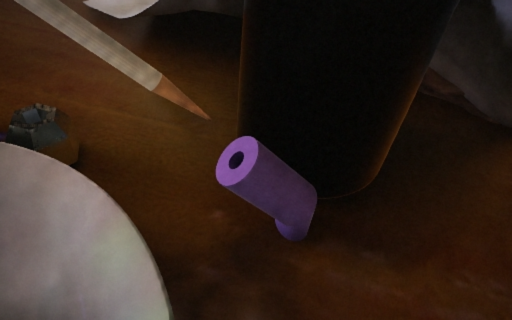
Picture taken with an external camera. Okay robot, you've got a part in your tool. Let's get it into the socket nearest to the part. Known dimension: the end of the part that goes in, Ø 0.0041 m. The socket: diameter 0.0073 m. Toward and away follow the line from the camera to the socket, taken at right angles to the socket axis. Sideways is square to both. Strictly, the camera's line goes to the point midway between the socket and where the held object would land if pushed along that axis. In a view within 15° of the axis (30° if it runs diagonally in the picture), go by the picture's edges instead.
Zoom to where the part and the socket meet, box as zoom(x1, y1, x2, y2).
zoom(140, 0, 350, 210)
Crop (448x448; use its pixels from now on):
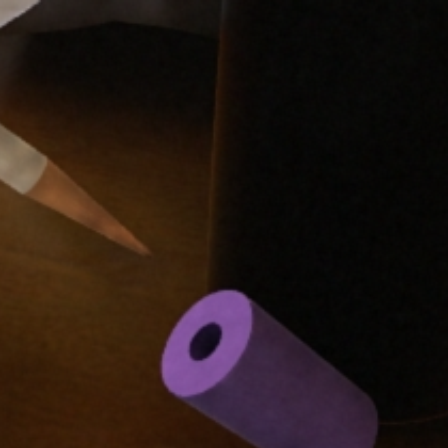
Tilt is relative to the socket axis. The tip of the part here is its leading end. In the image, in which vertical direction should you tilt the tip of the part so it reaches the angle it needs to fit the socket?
Down
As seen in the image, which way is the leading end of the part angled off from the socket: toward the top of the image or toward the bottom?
top
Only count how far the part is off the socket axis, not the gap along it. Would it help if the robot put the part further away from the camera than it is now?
Yes
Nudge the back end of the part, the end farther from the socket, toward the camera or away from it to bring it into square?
Toward the camera
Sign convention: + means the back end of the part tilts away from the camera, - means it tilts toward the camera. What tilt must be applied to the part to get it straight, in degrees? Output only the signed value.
-3
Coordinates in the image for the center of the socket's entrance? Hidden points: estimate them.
(205, 341)
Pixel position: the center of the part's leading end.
(152, 256)
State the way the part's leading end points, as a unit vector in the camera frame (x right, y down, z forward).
[0.68, 0.45, 0.58]
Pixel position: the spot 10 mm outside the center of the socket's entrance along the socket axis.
(164, 311)
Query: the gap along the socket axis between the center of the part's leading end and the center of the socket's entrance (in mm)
19.6 mm
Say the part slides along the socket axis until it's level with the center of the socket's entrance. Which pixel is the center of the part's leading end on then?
(236, 321)
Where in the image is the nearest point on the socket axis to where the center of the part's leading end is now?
(120, 280)
